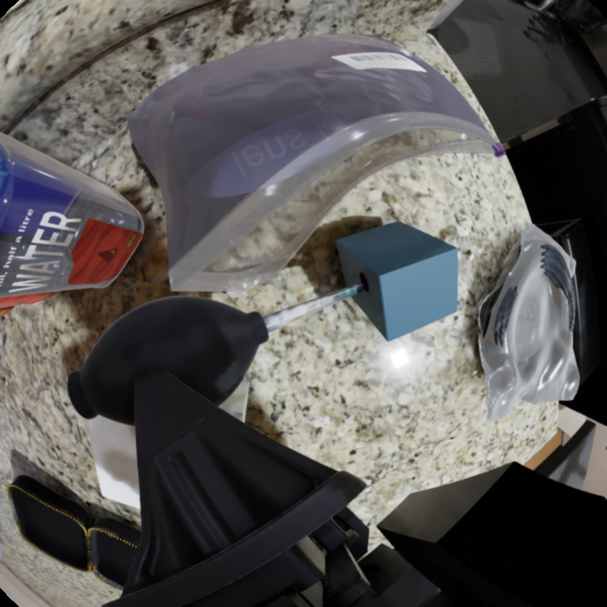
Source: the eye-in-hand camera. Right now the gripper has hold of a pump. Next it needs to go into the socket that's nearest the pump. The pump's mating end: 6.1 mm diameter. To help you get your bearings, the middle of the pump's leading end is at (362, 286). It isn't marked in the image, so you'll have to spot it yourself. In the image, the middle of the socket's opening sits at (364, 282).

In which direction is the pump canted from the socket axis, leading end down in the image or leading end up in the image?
up

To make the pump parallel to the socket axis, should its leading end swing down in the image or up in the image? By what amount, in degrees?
down, 2°

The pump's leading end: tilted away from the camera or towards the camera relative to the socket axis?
away

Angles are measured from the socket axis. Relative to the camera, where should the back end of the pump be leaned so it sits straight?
Away from the camera
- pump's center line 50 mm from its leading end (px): (273, 322)
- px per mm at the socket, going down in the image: 2.0
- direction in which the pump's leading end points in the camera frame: [0.88, -0.34, 0.32]

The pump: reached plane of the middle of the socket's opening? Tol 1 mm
yes
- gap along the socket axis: 0.9 mm
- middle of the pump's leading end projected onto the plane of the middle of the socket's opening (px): (364, 285)
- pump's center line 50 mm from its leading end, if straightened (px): (270, 319)
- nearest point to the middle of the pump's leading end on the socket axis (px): (362, 282)
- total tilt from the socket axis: 15°
